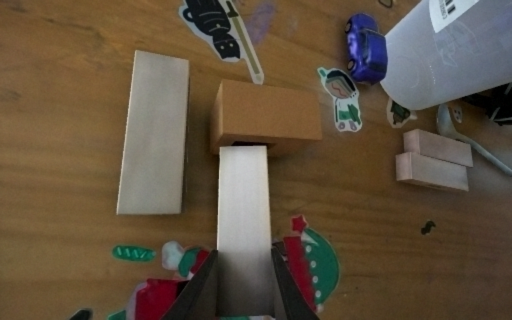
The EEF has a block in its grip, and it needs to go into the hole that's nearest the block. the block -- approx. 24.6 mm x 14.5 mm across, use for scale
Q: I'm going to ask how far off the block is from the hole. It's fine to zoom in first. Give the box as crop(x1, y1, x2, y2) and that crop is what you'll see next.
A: crop(160, 30, 450, 320)
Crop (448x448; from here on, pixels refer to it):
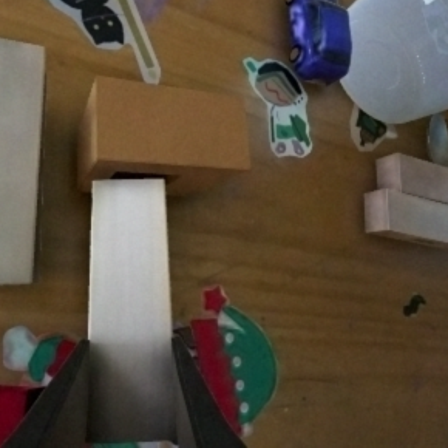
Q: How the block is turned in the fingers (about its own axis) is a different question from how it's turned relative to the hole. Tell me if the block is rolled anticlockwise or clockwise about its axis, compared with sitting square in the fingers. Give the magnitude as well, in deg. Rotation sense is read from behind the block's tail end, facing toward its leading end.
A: 1 deg clockwise
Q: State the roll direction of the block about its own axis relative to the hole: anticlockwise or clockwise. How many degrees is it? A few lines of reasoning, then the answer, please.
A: Across its leading end, its midline runs from [94, 187] to [163, 185]
Matched to the hole, that would run from [94, 183] to [161, 189]
So it's rolled about 17° anticlockwise
Answer: 17 deg anticlockwise
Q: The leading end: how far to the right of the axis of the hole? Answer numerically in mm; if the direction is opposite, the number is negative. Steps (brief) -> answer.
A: Leading end at [129, 186], hole at [143, 178]
Gap along the axis ≈ 5.0 mm
Pushed straight in, it lands at [128, 173]
Its miss has a component of 14.9 px to the left
Scale that way ≈ 2.68 px/mm
Offset = 14.9 / 2.68 = 5.6 mm
Answer: -5.6
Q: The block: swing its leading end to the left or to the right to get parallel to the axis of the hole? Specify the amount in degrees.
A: 0 deg
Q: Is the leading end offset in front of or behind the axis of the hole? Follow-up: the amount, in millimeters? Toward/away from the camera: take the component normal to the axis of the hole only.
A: Unclear from this view: probably between 17.0 mm in front and 7.0 mm in front. I'd look again from closer, or from another side.
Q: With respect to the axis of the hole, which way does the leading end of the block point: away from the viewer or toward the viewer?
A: away
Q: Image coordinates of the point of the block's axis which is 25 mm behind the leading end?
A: [130, 256]
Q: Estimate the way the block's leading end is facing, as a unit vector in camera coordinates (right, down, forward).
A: [-0.03, -0.94, 0.34]
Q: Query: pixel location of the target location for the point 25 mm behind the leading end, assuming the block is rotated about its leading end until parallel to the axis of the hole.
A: [130, 257]
